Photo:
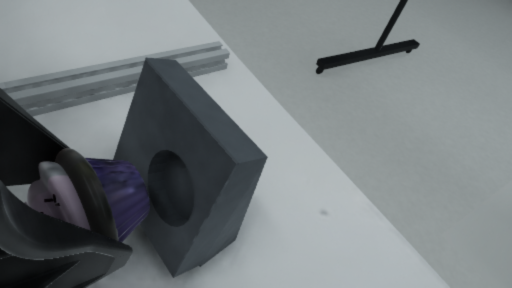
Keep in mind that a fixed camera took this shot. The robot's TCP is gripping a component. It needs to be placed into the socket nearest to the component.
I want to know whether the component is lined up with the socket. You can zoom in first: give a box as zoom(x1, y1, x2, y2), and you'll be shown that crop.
zoom(10, 48, 250, 288)
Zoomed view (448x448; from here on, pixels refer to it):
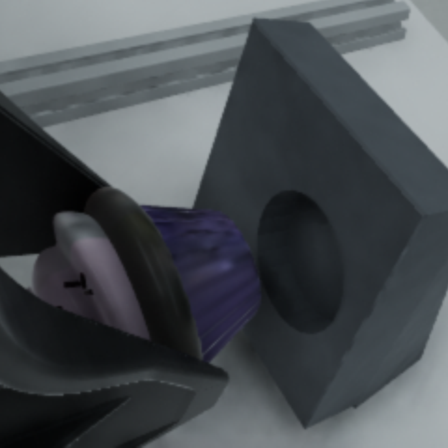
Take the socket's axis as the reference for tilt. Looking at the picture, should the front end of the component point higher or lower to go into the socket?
lower
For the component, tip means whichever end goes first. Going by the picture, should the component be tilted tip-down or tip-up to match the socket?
tip-down
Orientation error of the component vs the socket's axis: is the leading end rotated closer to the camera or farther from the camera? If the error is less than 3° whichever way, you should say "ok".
closer
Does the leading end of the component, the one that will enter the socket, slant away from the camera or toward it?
toward
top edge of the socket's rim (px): (281, 191)
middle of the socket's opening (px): (297, 262)
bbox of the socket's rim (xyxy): [256, 189, 344, 334]
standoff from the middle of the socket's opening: 1.63 cm
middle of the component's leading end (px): (237, 261)
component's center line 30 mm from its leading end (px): (118, 307)
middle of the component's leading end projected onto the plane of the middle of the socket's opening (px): (288, 249)
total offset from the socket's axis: 0.49 cm
